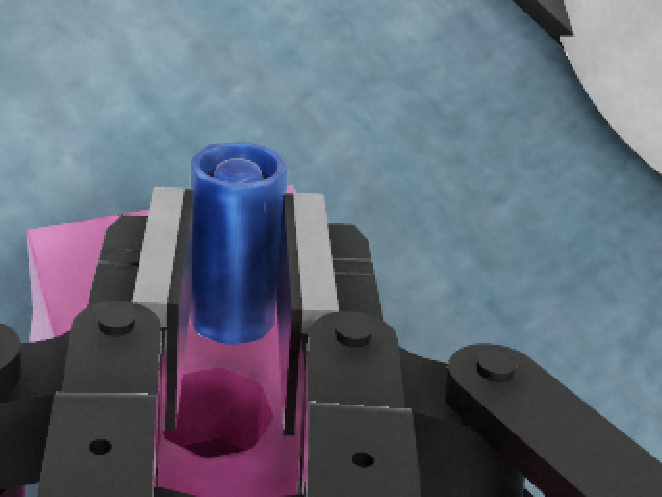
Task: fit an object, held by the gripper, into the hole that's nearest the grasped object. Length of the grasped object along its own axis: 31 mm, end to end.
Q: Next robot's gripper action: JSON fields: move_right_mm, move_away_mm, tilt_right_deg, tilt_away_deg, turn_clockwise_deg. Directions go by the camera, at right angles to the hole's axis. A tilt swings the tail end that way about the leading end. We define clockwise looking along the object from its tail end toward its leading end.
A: {"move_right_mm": -2.8, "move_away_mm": -10.5, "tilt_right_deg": -1, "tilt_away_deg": -8, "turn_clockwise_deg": 0}
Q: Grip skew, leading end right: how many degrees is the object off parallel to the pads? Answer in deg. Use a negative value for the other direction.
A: 0.0
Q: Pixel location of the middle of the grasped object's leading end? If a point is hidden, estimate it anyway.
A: (232, 318)
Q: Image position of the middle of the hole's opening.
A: (214, 410)
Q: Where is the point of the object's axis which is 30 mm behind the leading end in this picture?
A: (238, 169)
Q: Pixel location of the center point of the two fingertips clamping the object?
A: (235, 260)
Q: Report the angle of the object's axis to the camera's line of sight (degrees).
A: 54.7°
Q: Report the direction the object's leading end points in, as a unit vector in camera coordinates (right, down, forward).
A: [-0.03, 0.92, 0.40]
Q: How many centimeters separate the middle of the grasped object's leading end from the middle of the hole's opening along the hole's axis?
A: 1.18 cm
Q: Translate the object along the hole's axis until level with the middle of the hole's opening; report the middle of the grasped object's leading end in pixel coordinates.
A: (230, 367)
